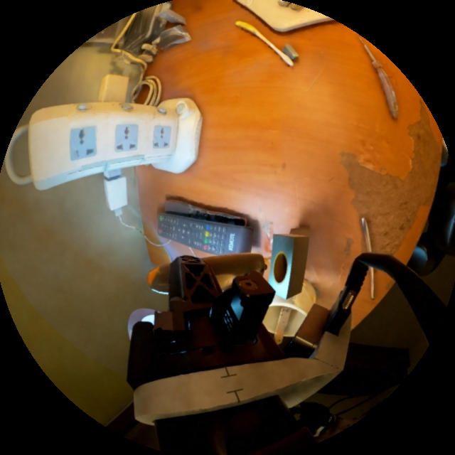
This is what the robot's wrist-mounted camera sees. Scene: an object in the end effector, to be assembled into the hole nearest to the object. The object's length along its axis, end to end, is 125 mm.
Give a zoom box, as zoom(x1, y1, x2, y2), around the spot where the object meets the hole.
zoom(130, 190, 320, 380)
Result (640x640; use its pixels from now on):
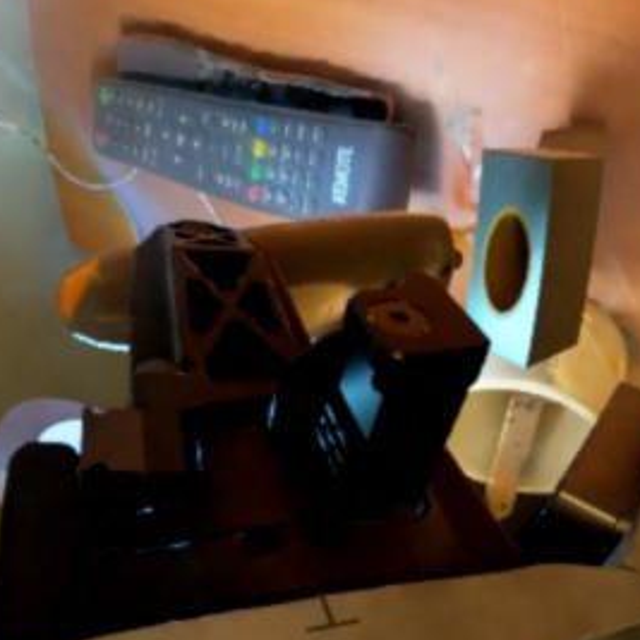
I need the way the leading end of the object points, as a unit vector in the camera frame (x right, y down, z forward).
[0.86, 0.02, 0.51]
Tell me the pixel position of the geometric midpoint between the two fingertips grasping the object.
(187, 278)
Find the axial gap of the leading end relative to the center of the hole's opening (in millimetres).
24.7
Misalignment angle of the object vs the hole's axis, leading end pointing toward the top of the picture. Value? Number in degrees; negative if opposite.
0
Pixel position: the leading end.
(456, 258)
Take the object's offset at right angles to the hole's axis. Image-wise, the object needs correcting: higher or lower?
Lower
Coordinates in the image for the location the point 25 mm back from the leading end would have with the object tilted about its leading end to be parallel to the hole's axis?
(399, 269)
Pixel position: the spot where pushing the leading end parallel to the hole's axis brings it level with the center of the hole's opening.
(504, 249)
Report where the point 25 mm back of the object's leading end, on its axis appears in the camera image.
(398, 268)
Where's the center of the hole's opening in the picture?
(506, 264)
